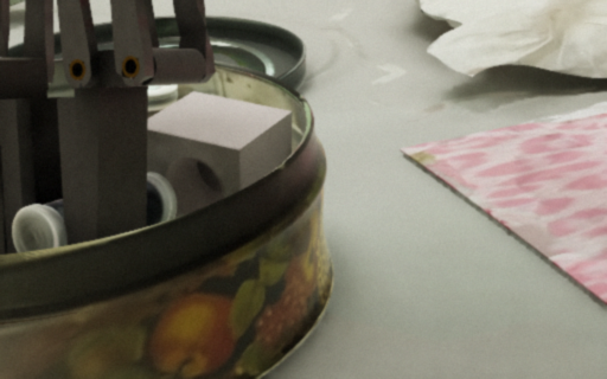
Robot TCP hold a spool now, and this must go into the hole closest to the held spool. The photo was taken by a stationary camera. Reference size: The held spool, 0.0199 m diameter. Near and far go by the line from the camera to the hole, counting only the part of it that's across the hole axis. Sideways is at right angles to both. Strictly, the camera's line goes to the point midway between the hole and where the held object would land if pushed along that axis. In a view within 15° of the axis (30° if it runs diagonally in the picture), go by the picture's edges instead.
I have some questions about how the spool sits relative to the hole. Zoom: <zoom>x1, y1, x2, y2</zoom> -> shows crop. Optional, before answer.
<zoom>0, 60, 290, 350</zoom>
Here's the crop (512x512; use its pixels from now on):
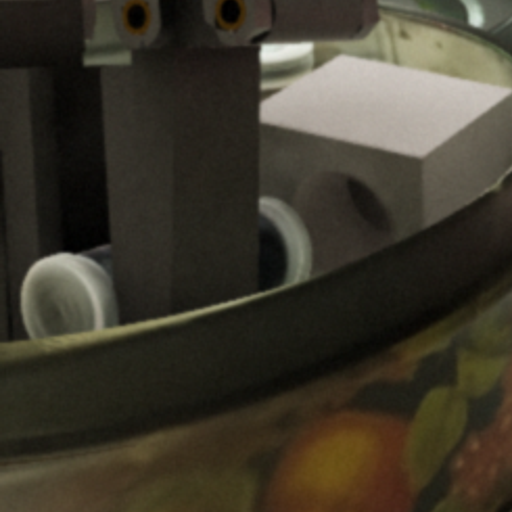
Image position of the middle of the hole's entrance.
[342, 227]
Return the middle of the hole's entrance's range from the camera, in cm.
37.6 cm
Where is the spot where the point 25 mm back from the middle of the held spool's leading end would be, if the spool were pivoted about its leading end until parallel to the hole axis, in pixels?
[197, 300]
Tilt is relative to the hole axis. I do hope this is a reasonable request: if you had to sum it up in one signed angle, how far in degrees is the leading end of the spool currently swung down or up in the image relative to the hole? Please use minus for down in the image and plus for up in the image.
-12°
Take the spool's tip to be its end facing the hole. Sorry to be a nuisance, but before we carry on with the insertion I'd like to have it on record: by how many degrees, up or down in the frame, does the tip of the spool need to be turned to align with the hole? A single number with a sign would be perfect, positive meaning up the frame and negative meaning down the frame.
+12°
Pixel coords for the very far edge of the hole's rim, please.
[305, 253]
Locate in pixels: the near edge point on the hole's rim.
[380, 199]
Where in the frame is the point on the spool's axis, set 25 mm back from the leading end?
[188, 273]
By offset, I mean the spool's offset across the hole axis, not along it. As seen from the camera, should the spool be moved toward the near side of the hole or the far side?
near
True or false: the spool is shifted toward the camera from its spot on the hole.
False
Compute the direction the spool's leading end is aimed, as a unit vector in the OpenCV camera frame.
[0.50, -0.18, 0.85]
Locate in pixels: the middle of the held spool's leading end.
[272, 247]
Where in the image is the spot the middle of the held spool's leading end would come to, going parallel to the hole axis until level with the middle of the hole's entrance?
[285, 238]
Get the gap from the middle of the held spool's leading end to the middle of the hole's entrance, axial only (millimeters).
4.6
